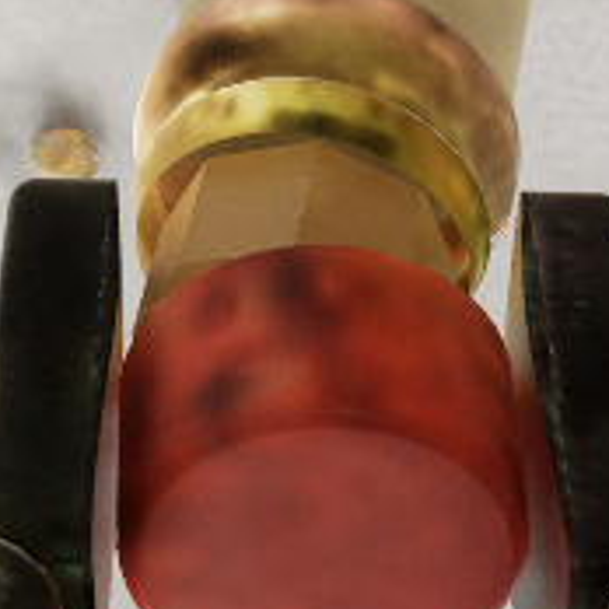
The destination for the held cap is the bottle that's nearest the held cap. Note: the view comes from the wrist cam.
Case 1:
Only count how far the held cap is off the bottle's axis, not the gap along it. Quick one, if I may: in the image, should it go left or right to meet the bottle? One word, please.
left
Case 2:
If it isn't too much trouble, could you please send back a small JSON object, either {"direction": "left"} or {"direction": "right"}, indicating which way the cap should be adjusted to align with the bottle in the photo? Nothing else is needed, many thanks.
{"direction": "left"}
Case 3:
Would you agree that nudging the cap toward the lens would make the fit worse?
Yes
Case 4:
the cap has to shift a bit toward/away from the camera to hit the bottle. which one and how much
away, 3.0 mm
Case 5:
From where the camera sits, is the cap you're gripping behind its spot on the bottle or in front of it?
In front
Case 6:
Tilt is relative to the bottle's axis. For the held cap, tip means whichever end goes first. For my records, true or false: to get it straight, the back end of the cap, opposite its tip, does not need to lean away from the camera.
False
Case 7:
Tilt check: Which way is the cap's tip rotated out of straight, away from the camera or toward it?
The tip is rotated 3° away from the camera.
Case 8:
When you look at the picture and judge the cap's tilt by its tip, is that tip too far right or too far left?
The tip is too far left.
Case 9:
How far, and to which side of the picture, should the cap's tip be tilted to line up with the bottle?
11° to the right
